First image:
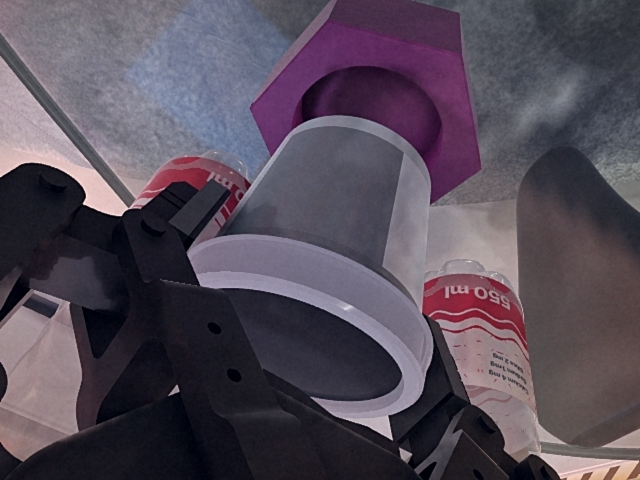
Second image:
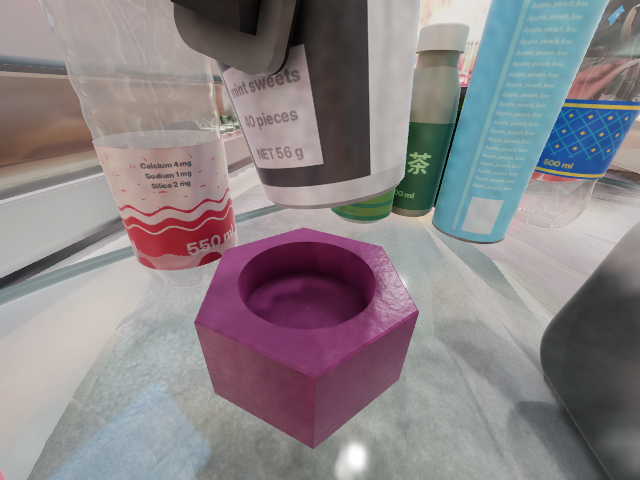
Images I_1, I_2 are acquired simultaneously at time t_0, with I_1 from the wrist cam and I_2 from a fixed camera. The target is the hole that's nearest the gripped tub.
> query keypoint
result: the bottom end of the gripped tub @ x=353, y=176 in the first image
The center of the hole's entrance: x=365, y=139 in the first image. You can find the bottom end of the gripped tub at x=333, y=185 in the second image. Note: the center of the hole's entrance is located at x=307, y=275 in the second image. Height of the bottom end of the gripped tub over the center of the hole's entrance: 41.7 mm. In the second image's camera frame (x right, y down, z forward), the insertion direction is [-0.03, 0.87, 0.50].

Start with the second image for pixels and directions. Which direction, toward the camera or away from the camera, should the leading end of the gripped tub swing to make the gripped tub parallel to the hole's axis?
away
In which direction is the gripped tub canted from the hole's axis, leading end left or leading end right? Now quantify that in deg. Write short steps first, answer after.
Leading end at x=333, y=185
50 mm back along its center line: x=310, y=23
If it were straight, that would be at x=343, y=17
The difference has a component of 32.8 px left
At about 3.39 px/mm, that's 32.8 / 3.39 = 9.7 mm
Its tail end leans asin(9.7 / 50) = 11° that way, so its leading end points right
Final answer: right, 11°
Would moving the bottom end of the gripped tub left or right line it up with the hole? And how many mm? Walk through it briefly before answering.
Leading end at x=333, y=185, hole at x=307, y=275
Gap along the axis ≈ 41.7 mm
Pushed straight in, it lands at x=328, y=272
Its miss has a component of 20.7 px right
Scale that way ≈ 2.18 px/mm
Offset = 20.7 / 2.18 = 9.5 mm
Final answer: left, 9.5 mm
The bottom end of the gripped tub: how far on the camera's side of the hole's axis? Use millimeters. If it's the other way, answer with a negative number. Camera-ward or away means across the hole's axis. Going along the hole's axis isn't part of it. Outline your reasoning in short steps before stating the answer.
The second image: leading end at x=333, y=185, hole at x=307, y=275
The first image: leading end at x=353, y=176, hole at x=365, y=139
Let g be the gap along the axis, d the offset away from the second image's camera, and s the offset to the right in the second image
s ≈ 9.5 mm
In the second image it looks 34.3 mm out along the axis: 0.79 g + 0.61 d - 0.03 s = 34.3
In the first image it looks -1.2 mm across the axis (right is positive): -0.99 d + 0.16 s = -1.2
Solving: g = 41.7 mm, d = 2.7 mm
Final answer: -2.7
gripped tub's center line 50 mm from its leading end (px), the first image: x=309, y=298
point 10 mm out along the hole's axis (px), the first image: x=362, y=152
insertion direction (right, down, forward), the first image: [0.18, -0.65, 0.74]
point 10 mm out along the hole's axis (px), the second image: x=308, y=257
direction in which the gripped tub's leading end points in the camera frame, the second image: [0.16, 0.88, 0.44]
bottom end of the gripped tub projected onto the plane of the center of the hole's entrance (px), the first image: x=367, y=117
